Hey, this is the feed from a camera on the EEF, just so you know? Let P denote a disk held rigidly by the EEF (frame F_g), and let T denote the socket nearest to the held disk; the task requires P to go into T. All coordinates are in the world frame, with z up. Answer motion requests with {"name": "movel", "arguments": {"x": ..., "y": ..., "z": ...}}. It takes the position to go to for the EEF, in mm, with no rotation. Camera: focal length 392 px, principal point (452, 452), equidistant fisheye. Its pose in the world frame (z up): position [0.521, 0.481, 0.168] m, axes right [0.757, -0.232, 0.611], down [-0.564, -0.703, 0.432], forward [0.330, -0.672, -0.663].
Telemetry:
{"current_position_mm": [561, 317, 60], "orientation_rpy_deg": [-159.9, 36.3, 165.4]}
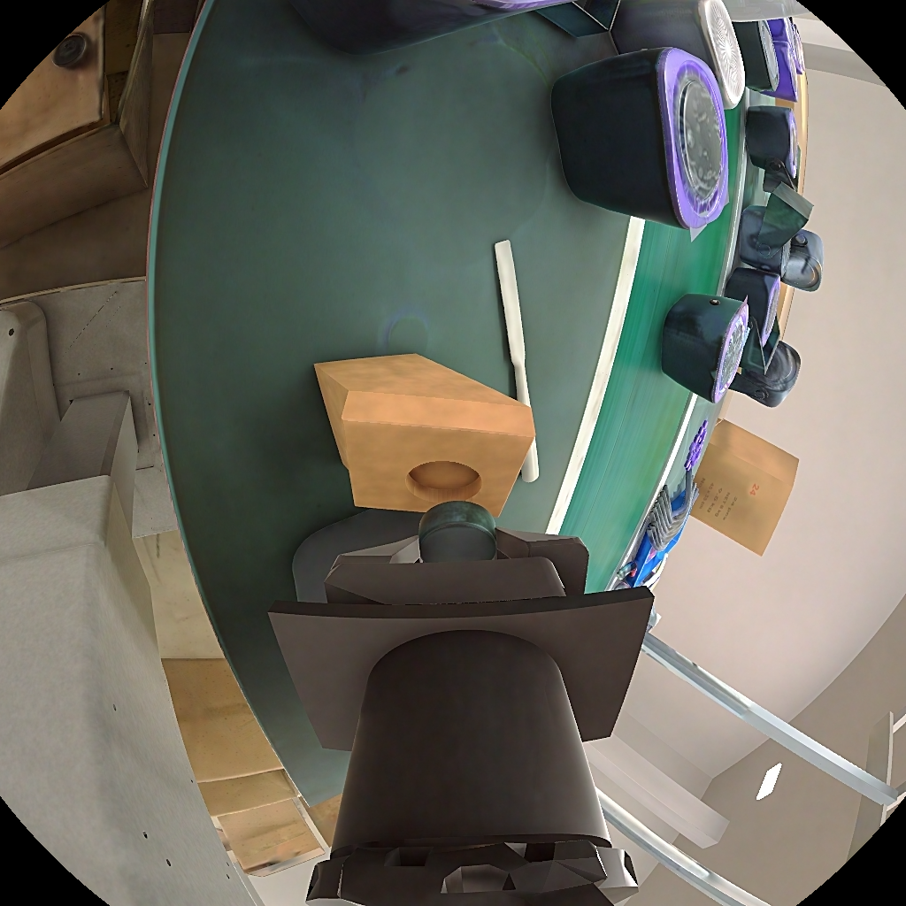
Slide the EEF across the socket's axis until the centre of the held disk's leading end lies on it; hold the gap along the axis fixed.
{"name": "movel", "arguments": {"x": 556, "y": 324, "z": 57}}
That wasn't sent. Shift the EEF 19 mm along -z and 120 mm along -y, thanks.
{"name": "movel", "arguments": {"x": 561, "y": 197, "z": 41}}
